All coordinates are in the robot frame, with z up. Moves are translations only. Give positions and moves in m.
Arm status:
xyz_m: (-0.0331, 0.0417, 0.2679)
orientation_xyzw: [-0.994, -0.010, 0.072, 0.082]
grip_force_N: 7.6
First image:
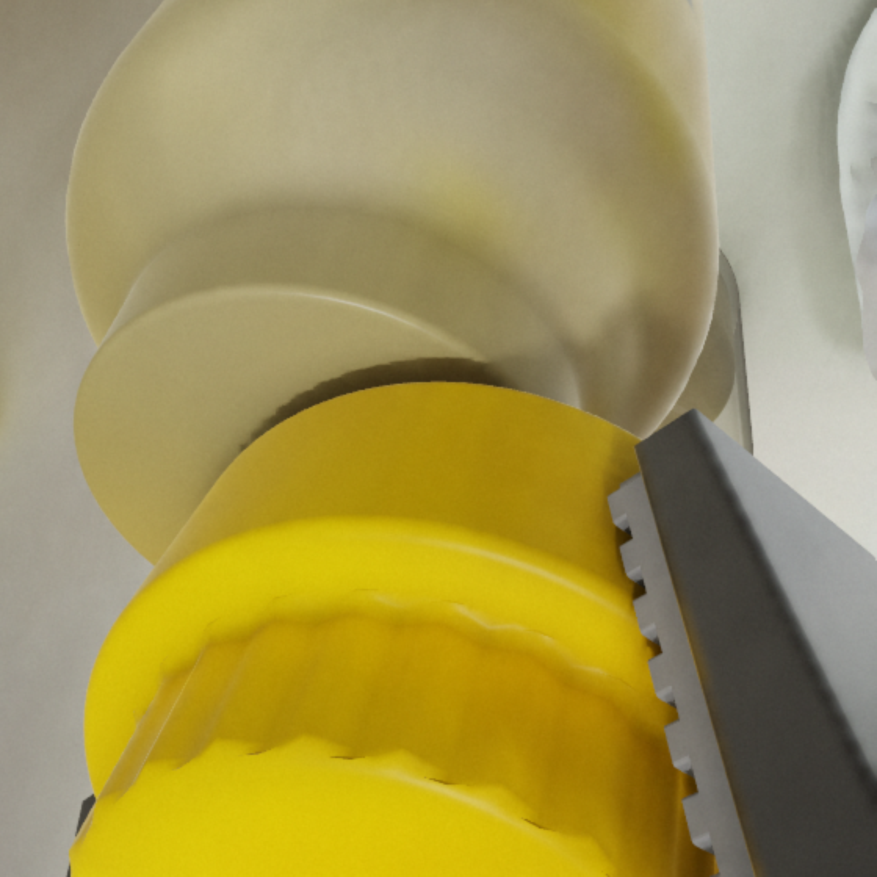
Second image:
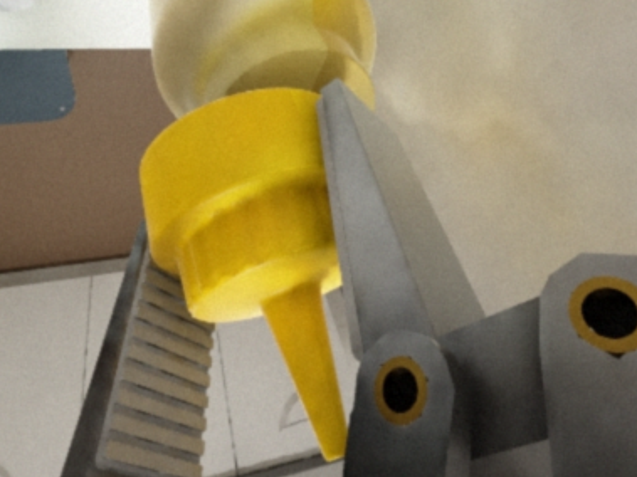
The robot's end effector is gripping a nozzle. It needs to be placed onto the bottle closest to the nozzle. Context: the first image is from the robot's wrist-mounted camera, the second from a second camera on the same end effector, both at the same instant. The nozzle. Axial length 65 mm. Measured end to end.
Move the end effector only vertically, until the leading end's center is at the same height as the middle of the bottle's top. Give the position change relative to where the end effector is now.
(0.0000, 0.0000, -0.0133)
